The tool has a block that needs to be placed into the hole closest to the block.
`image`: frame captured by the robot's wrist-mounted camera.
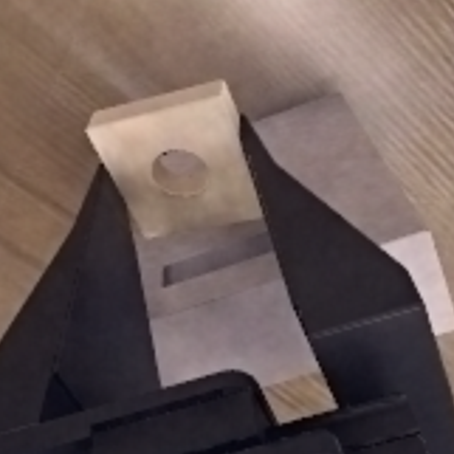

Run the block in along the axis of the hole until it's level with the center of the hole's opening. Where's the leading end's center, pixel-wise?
(223, 251)

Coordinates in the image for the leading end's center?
(208, 218)

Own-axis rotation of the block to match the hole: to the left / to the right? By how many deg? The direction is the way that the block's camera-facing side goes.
right, 11°

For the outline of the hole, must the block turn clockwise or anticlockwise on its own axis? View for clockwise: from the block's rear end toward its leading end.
anticlockwise

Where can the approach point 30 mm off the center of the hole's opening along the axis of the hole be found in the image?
(189, 183)

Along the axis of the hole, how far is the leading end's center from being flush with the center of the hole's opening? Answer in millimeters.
14 mm

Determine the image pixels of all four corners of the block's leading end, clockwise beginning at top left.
(150, 219), (272, 196), (272, 217), (144, 240)

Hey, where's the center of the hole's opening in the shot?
(224, 256)

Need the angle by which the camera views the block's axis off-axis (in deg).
50°

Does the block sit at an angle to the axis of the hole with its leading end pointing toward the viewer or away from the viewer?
away

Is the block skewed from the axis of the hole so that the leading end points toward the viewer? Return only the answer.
no

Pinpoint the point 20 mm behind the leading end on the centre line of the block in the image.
(185, 171)

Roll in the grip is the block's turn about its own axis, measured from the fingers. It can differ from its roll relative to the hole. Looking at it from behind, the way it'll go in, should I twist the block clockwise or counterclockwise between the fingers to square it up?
counterclockwise
